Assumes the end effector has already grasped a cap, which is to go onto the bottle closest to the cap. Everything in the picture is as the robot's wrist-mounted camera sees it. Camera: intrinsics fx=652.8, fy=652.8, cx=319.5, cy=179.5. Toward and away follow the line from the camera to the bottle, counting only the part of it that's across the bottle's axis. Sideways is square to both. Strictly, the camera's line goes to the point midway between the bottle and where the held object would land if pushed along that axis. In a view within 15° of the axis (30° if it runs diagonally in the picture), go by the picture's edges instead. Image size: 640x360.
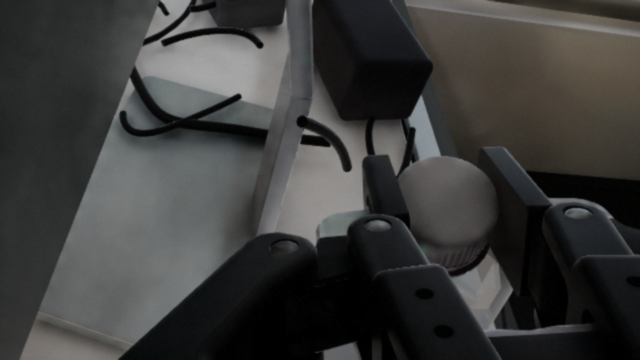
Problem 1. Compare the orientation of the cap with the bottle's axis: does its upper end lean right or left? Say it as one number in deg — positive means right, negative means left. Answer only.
-4

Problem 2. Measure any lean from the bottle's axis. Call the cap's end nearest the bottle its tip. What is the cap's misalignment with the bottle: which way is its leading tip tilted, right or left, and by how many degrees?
Right, 4 degrees

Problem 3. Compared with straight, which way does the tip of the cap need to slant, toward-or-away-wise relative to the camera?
Toward the camera

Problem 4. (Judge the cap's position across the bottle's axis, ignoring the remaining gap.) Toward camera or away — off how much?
1.0 mm away from the camera.

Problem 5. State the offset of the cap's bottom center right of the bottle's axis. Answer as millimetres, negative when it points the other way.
-9.9

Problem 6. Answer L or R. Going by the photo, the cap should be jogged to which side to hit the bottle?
R

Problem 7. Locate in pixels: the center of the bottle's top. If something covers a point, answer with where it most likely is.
(462, 267)

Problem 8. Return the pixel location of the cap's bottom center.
(436, 230)

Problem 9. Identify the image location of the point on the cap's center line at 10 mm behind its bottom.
(442, 211)

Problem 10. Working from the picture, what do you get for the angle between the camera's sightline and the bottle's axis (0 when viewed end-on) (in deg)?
46

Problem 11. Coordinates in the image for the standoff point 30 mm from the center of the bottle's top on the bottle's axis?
(506, 184)

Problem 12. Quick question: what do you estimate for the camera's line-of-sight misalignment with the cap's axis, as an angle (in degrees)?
30

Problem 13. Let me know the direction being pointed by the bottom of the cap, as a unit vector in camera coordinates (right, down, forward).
[0.01, 0.54, 0.84]

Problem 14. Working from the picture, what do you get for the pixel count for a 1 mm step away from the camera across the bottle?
2.7

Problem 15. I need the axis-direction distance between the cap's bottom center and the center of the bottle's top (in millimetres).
6.6

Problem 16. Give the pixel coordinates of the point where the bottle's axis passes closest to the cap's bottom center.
(471, 250)

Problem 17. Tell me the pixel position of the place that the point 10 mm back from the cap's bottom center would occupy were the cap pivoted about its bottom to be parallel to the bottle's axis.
(449, 203)

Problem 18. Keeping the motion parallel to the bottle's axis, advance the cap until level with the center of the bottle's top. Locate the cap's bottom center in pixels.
(429, 247)
